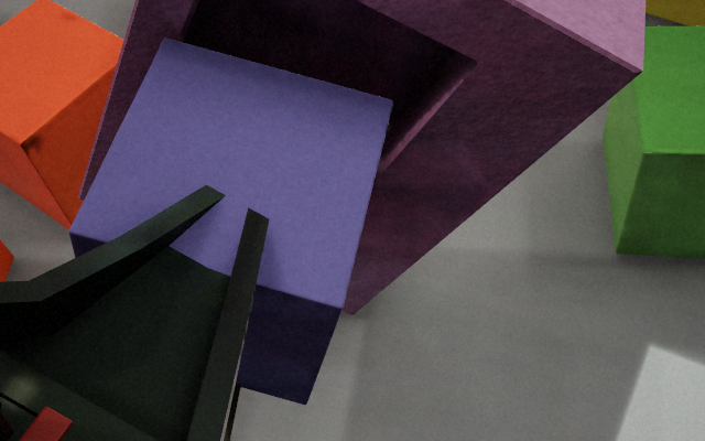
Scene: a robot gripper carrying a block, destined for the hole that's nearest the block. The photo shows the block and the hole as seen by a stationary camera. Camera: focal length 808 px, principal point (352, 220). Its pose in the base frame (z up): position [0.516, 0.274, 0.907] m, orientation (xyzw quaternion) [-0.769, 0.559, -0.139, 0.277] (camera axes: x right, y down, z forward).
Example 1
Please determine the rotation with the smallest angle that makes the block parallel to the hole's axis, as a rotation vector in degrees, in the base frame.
[0, 0, -1]
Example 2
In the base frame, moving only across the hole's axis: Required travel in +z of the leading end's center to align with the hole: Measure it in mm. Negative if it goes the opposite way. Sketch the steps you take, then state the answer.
Move right ≈ 3.1 mm, along [0.11, -0.92, -0.39]
Move away from the camera ≈ -26.2 mm, along [-0.05, 0.38, -0.92]
z: 3.1 × -0.39 + -26.2 × -0.92 = 22.9 mm
Answer: +22.9
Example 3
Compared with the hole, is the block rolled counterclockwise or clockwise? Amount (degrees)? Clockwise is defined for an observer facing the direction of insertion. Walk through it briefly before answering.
Across its leading end, its midline runs from (165, 109) to (373, 170)
Matched to the hole, that would run from (168, 93) to (364, 184)
So it's rolled about 14° counterclockwise
Answer: counterclockwise, 14°
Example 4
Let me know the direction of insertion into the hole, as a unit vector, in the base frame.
[0.99, 0.12, 0.00]
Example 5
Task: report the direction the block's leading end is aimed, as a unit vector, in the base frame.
[0.99, 0.13, 0.00]
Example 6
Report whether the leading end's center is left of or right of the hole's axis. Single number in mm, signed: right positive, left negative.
-3.1
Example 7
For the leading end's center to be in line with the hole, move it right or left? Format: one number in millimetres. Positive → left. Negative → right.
-3.1
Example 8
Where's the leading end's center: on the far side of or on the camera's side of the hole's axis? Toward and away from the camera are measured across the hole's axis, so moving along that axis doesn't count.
far side
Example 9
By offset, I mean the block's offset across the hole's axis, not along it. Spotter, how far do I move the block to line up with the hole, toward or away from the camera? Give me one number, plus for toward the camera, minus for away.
+26.2 mm
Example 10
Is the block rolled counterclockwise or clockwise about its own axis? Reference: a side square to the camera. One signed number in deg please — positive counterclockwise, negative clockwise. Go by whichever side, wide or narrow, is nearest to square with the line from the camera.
+7
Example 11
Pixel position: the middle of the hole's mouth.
(303, 82)
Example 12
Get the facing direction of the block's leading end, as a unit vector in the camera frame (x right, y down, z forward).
[0.22, -0.80, 0.56]
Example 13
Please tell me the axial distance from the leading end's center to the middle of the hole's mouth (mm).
1.1 mm
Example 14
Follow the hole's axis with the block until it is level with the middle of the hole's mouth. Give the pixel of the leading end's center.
(270, 137)
